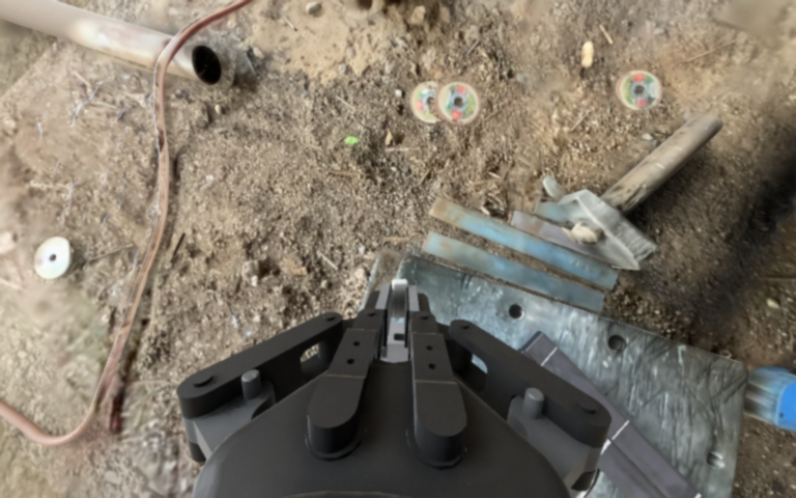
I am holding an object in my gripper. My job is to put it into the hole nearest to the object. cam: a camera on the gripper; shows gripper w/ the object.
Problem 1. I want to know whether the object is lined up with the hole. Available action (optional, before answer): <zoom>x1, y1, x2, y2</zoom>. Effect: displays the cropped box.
<zoom>320, 250, 450, 380</zoom>
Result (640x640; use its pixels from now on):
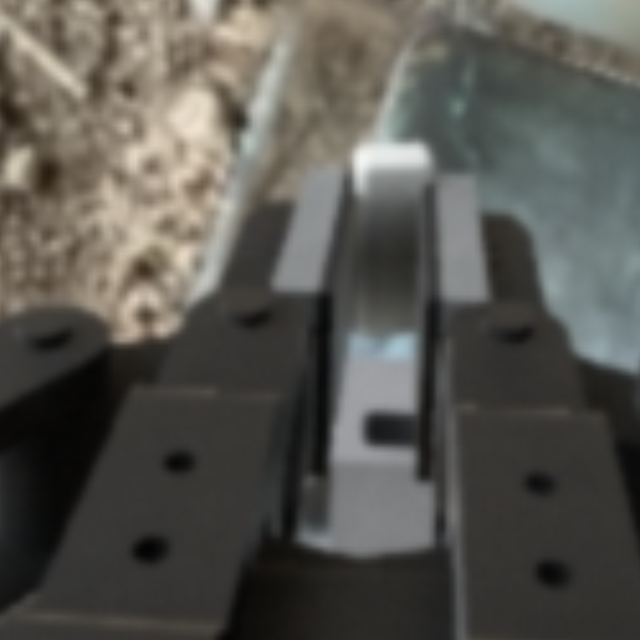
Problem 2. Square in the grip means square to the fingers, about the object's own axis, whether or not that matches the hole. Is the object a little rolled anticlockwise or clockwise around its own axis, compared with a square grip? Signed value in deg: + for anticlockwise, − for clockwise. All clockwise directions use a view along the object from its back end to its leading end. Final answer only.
13
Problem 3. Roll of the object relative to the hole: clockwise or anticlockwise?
anticlockwise
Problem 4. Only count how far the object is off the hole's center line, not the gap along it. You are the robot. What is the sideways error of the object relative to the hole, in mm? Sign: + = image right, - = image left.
-2.9 mm
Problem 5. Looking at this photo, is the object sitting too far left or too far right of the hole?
It's sitting too far left.
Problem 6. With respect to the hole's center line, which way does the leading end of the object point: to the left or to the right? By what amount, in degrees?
0 deg
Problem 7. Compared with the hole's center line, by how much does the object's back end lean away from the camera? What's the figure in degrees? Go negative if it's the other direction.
0
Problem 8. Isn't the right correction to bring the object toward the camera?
No
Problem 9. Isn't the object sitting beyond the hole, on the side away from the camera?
No
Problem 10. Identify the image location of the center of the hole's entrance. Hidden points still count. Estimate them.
(401, 430)
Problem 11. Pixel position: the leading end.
(387, 326)
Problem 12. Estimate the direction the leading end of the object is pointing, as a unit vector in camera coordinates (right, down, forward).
[-0.03, 0.92, 0.39]
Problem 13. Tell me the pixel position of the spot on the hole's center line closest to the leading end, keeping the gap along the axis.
(409, 292)
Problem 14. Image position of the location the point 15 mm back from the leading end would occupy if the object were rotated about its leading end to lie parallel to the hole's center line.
(391, 235)
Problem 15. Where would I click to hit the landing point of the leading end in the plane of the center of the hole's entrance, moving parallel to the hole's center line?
(379, 468)
